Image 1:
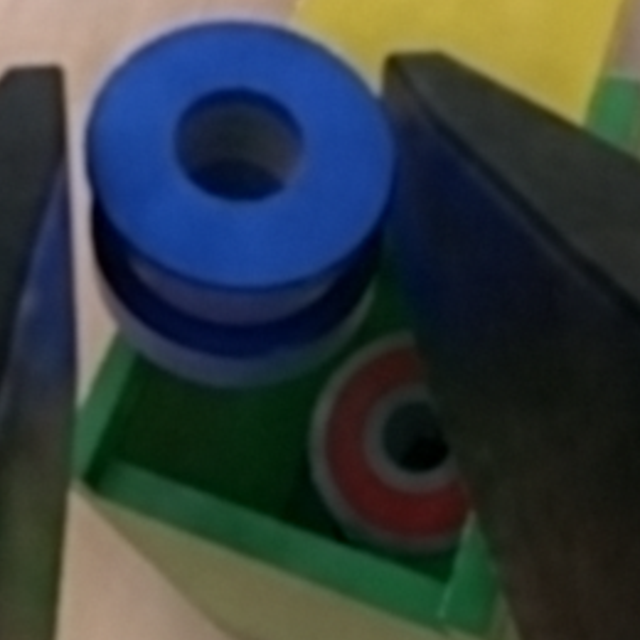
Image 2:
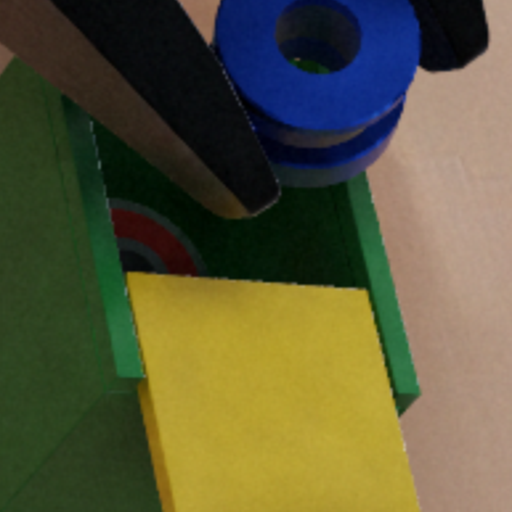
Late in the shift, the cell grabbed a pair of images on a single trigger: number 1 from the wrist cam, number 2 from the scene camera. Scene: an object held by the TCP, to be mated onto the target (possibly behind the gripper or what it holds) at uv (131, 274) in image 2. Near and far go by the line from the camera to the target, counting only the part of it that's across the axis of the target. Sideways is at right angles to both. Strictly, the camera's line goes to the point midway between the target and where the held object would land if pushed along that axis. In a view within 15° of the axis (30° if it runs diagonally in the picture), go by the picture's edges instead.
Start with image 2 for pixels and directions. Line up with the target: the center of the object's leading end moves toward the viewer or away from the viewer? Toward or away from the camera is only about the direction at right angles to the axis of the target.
toward
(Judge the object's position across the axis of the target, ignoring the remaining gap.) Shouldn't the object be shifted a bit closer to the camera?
Yes
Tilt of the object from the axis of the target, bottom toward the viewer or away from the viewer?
away
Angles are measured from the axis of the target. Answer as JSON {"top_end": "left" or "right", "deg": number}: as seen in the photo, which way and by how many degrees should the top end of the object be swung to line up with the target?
{"top_end": "right", "deg": 11}
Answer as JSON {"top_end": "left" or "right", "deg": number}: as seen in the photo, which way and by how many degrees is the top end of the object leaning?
{"top_end": "left", "deg": 11}
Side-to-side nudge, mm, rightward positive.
-2 mm
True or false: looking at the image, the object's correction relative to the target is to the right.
False
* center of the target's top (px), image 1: (417, 436)
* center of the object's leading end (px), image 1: (231, 249)
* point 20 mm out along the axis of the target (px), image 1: (341, 322)
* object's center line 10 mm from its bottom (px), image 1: (236, 175)
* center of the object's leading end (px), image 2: (300, 97)
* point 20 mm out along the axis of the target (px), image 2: (216, 173)
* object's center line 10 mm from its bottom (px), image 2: (313, 53)
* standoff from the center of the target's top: 32 mm
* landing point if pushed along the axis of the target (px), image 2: (160, 262)
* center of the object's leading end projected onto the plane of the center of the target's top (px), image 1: (369, 442)
